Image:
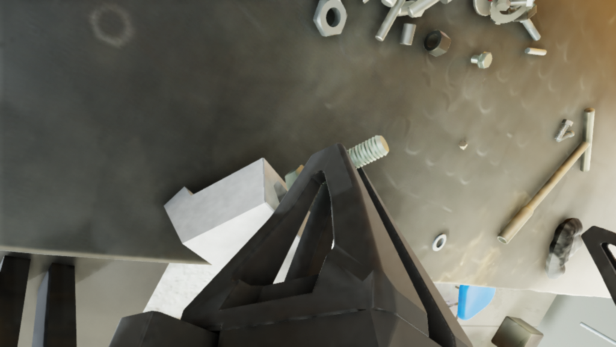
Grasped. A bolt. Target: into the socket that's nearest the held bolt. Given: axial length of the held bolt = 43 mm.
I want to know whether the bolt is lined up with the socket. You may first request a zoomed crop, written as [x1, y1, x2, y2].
[250, 90, 410, 250]
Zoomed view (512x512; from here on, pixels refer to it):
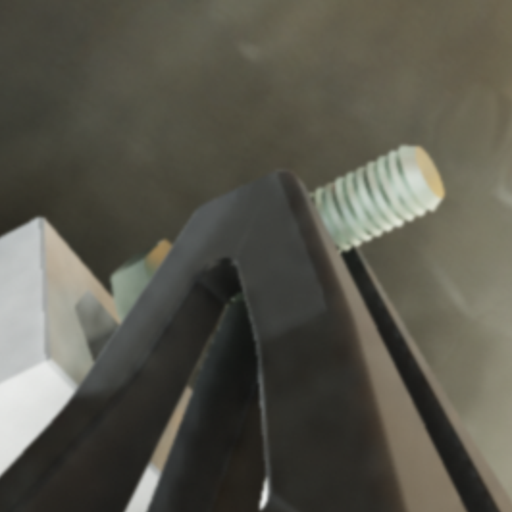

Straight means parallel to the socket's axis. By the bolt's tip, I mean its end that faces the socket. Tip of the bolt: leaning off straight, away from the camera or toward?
Away

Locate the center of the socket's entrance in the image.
[108, 344]

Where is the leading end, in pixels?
[144, 311]

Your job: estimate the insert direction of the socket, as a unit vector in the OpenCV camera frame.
[-0.87, 0.44, 0.23]

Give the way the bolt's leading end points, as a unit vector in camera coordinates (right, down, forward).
[-0.79, 0.40, 0.47]

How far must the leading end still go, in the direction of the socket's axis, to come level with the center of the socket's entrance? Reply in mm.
6.6 mm

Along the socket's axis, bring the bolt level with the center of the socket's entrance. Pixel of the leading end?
[102, 332]
